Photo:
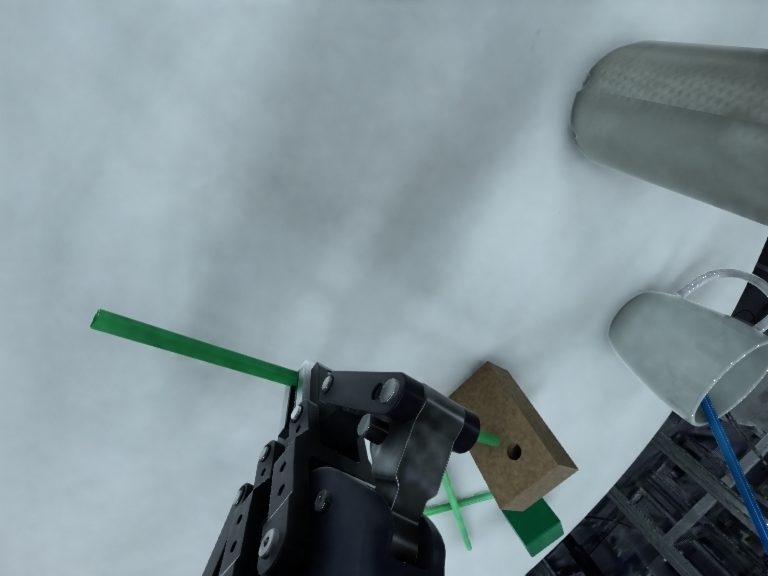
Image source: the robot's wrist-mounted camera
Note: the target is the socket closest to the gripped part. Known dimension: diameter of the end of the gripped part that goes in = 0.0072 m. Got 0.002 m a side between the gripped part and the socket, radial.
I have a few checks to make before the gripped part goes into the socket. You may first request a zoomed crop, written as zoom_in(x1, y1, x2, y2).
zoom_in(460, 410, 560, 510)
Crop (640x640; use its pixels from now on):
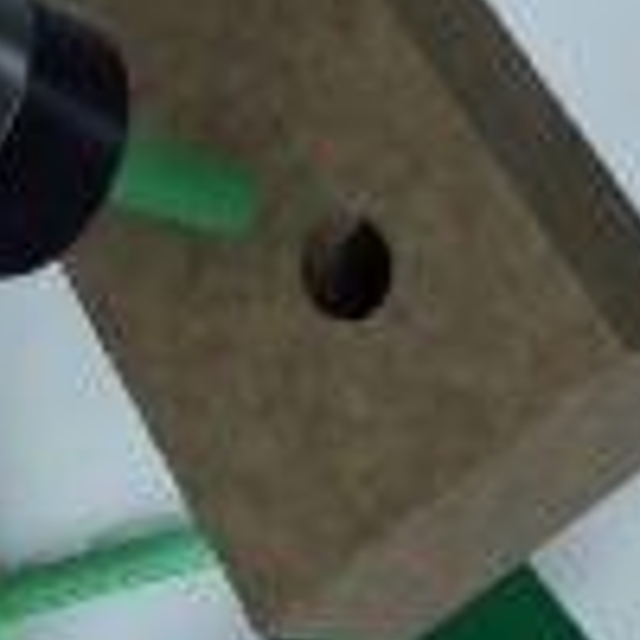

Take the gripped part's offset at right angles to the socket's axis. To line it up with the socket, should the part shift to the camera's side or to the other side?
the camera's side

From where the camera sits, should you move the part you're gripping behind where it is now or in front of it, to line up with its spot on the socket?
In front

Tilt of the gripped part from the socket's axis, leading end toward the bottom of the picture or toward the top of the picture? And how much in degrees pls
Down, 1°

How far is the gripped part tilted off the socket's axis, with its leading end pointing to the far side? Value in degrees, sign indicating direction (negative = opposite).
-1

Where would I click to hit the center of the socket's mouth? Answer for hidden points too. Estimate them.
(345, 265)

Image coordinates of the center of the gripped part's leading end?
(229, 199)

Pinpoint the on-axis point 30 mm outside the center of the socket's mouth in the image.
(196, 227)

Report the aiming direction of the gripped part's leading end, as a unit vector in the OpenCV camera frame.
[0.70, 0.38, 0.60]

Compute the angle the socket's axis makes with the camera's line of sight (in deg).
29°

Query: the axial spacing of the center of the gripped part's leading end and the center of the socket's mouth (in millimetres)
9.9 mm

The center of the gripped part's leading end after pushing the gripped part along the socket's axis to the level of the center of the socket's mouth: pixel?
(276, 212)
